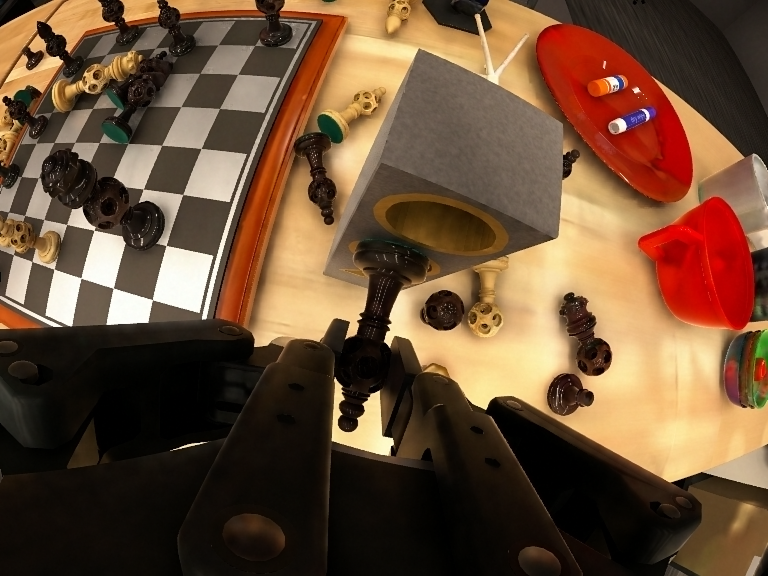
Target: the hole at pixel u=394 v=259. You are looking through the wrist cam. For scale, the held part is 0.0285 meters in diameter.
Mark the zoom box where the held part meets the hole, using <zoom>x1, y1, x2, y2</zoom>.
<zoom>230, 120, 580, 470</zoom>
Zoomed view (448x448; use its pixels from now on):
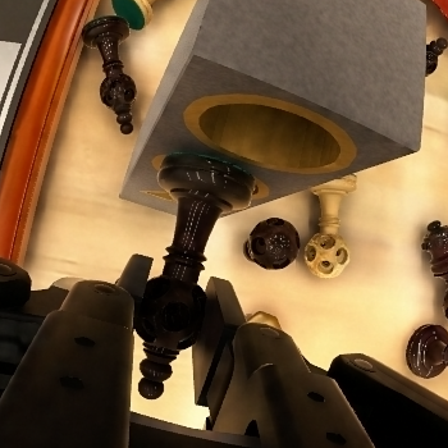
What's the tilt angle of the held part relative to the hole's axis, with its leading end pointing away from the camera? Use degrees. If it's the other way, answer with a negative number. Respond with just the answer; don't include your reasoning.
-1
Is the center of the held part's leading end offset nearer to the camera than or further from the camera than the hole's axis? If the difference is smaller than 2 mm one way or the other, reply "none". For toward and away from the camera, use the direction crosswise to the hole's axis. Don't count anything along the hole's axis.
Nearer
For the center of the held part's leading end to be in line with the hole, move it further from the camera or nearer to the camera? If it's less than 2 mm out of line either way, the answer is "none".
Further
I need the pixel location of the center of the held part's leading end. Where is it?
(210, 169)
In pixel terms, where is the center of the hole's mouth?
(210, 178)
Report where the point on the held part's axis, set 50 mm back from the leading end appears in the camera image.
(162, 338)
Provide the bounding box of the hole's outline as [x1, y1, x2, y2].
[162, 159, 258, 195]
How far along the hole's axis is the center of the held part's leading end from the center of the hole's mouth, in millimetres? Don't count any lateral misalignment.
2.0 mm
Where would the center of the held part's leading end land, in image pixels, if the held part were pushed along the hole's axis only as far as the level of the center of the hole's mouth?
(212, 163)
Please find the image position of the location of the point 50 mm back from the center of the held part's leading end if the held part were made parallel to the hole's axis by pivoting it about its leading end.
(164, 339)
